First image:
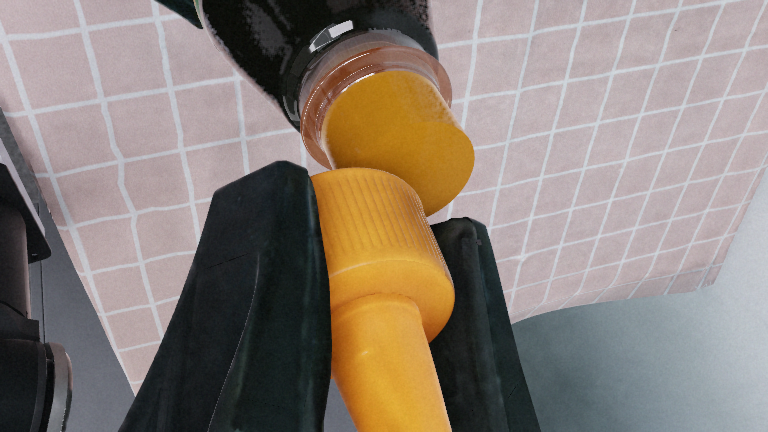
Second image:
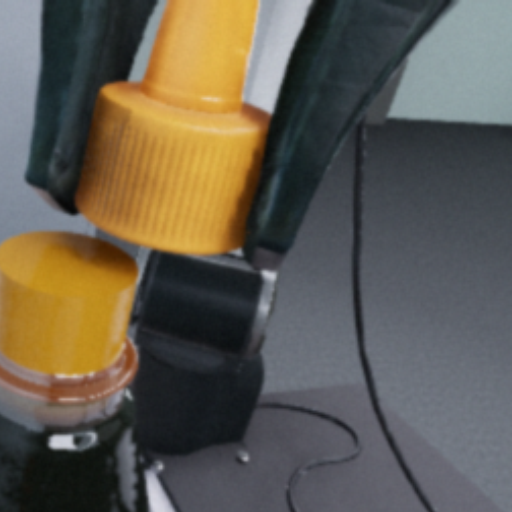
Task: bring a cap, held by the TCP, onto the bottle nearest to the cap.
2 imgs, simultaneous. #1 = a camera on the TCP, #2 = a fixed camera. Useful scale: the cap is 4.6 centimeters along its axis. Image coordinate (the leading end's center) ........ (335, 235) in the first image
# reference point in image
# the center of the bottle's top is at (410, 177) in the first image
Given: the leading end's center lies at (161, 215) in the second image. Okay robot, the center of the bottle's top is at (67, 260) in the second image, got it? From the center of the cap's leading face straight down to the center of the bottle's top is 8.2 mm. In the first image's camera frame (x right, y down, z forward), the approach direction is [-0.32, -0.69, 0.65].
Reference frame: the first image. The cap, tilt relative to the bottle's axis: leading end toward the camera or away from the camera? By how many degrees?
1° away
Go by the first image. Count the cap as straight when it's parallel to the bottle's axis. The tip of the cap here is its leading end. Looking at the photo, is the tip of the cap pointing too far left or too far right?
It's pointing too far right.
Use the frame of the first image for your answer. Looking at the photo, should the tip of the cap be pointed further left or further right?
It should be pointed further left.
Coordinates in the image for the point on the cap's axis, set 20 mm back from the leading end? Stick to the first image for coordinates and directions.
(367, 326)
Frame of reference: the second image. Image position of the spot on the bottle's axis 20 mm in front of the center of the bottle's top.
(82, 149)
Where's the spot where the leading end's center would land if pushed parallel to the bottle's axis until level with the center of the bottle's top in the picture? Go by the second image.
(152, 256)
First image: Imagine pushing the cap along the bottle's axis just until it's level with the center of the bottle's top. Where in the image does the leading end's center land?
(322, 203)
